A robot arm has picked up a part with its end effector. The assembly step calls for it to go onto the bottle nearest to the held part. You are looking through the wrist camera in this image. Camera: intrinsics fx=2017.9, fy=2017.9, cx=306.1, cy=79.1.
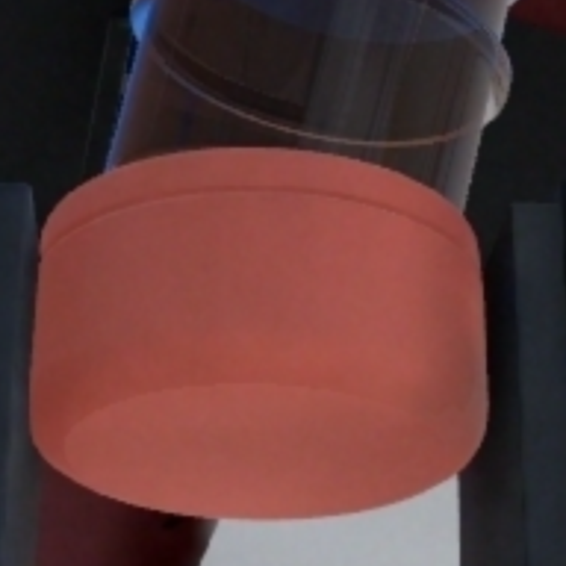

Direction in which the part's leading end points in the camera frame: [0.01, -0.86, 0.51]
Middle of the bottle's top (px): (277, 222)
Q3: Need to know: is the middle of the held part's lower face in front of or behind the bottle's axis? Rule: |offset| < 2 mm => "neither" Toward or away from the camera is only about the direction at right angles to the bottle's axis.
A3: In front
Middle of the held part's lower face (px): (260, 246)
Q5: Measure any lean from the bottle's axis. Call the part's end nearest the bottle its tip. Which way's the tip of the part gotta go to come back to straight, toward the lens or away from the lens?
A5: Toward
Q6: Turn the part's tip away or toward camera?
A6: toward
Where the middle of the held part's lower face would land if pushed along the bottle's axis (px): (272, 195)
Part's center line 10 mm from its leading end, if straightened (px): (226, 385)
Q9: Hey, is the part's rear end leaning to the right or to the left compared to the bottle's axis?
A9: Right
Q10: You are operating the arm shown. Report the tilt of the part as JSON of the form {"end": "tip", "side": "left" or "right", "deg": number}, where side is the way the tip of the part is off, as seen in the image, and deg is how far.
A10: {"end": "tip", "side": "left", "deg": 11}
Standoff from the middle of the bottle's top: 3.8 mm
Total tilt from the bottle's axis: 12°
